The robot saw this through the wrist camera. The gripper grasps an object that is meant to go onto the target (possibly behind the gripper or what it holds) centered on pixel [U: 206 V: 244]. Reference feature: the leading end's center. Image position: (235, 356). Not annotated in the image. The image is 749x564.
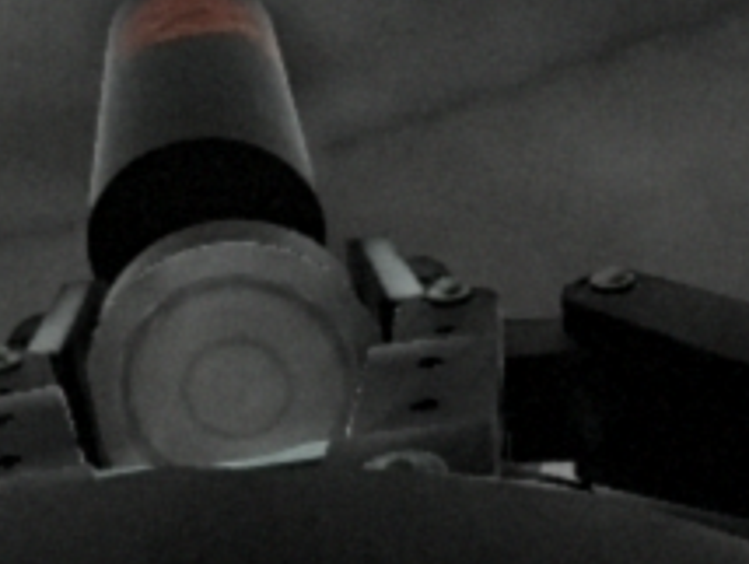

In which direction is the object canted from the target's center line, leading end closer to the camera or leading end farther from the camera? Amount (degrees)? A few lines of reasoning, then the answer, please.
Leading end at (235, 356)
10 mm back along its center line: (236, 382)
If it were straight, that would be at (240, 401)
The difference has a component of 17.6 px closer to the camera
At about 5.54 px/mm, that's 17.6 / 5.54 = 3.2 mm
Its back end leans asin(3.2 / 10) = 19° that way, so its leading end points farther from the camera
Final answer: 19° farther
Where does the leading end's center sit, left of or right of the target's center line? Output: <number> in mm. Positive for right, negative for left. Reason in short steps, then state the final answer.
Leading end at (235, 356), target at (206, 244)
Gap along the axis ≈ 29.4 mm
Pushed straight on, it lands at (223, 245)
Its miss has a component of 16.3 px right
Scale that way ≈ 6.03 px/mm
Offset = 16.3 / 6.03 = 2.7 mm
Final answer: +2.7
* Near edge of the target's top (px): (196, 137)
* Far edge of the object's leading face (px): (246, 479)
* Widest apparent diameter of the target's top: 241 px
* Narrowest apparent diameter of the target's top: 201 px
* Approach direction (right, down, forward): [-0.08, -0.38, 0.92]
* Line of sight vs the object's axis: 21°
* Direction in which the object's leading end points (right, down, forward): [-0.02, -0.07, 1.00]
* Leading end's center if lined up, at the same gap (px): (216, 355)
